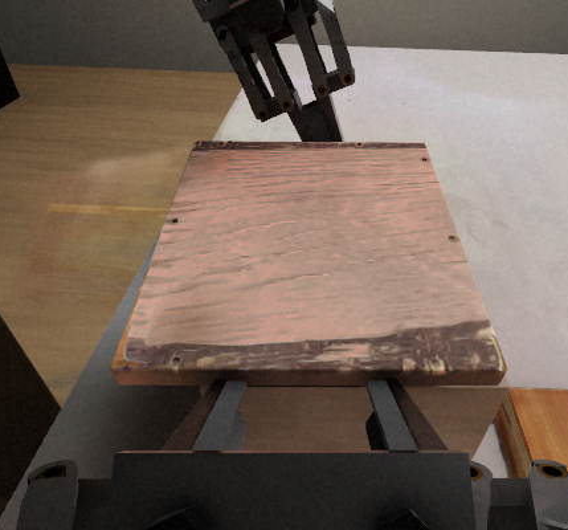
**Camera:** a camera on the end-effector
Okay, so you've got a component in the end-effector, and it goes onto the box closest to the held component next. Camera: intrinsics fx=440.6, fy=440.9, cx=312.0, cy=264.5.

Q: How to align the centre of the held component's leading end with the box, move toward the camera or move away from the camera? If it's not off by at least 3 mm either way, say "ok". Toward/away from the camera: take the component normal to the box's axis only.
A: Away
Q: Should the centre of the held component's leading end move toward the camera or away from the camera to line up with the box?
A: Away
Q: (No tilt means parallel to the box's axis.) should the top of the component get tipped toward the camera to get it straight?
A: no
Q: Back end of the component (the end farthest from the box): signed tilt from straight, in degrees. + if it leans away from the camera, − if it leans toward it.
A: -4°
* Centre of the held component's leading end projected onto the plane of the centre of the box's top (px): (309, 293)
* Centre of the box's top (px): (344, 269)
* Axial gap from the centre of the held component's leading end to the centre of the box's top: 37.6 mm
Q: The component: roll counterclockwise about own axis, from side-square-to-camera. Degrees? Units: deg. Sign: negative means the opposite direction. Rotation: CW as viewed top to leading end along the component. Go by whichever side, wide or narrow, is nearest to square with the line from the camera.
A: 0
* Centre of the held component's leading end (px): (309, 242)
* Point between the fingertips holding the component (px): (306, 402)
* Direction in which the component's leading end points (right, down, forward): [-0.01, 0.71, 0.70]
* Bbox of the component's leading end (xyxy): [118, 157, 499, 387]
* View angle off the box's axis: 49°
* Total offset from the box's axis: 30.7 mm
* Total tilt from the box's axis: 4°
